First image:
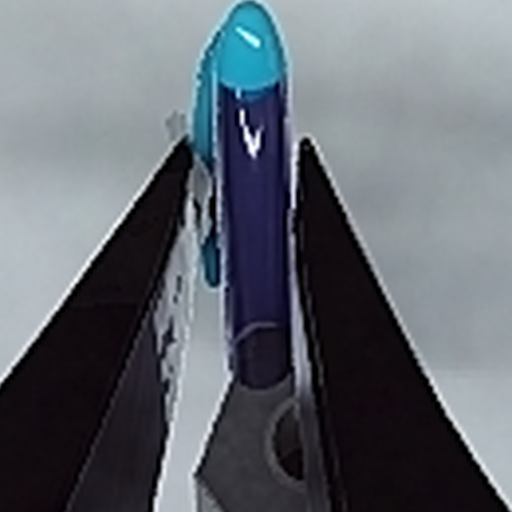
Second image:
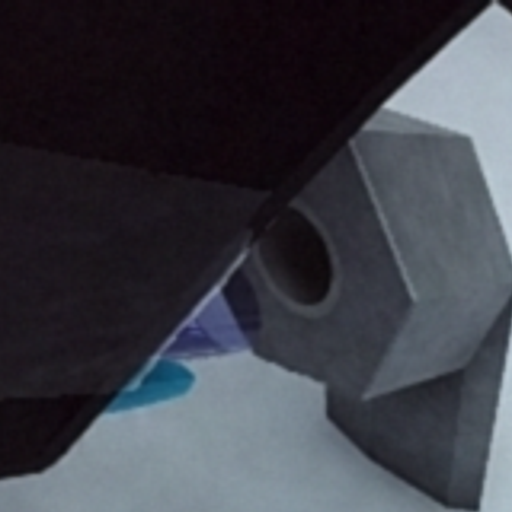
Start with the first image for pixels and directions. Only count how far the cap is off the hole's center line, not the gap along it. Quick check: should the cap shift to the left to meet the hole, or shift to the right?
It should shift to the right.

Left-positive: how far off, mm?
7.9 mm

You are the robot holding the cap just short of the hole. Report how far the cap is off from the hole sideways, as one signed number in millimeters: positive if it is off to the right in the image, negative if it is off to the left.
-7.9 mm

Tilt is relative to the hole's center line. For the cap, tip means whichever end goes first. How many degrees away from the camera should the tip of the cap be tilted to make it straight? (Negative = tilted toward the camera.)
-4°

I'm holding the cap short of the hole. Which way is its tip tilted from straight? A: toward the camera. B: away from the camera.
B
